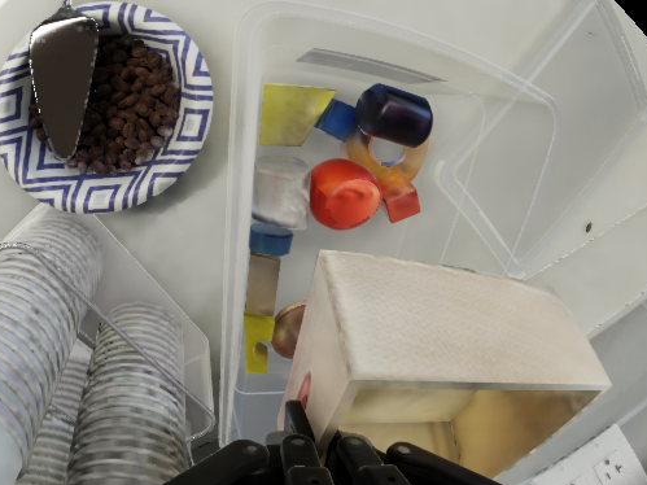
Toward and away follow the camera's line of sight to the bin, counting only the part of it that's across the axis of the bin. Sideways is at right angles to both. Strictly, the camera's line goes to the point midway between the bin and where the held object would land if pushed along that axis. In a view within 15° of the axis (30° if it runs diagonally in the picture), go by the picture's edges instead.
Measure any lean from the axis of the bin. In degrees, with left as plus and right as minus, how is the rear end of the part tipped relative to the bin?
+9°

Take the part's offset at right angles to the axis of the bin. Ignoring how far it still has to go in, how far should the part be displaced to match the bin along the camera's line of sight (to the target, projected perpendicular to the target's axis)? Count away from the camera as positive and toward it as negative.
+1.9 mm

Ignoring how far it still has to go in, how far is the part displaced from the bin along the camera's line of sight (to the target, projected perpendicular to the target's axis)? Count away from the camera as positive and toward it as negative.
-1.9 mm

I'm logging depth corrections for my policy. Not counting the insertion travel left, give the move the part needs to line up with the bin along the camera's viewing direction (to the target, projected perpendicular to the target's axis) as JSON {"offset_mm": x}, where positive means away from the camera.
{"offset_mm": 1.9}

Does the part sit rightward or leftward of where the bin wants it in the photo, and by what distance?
Leftward, 2.0 mm

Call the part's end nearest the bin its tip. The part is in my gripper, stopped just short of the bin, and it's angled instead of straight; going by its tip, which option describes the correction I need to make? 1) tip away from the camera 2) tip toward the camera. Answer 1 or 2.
1

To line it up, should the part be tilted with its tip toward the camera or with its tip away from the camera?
Tilt it 3° with its tip away from the camera.

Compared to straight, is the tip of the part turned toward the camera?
Yes
